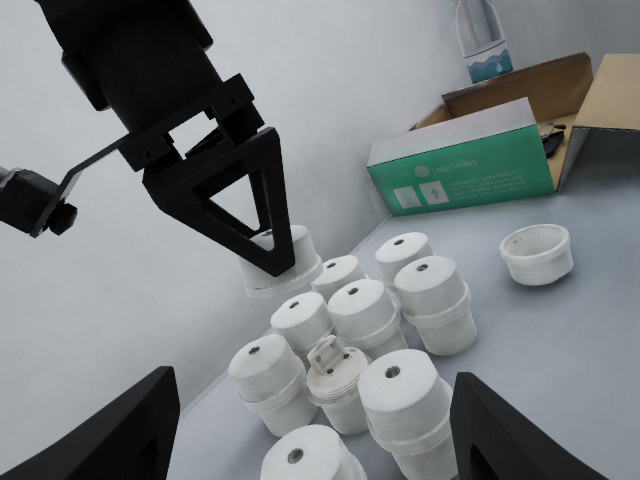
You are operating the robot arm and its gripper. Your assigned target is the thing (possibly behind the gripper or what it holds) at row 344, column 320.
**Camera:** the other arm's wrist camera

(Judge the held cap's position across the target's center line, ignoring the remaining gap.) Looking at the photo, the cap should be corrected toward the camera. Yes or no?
Yes

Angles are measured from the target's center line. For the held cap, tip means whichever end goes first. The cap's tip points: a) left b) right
a

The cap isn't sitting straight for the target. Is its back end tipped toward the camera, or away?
Away

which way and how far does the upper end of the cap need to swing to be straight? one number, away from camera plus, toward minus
-2°

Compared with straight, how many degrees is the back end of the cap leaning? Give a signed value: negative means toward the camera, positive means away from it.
+2°
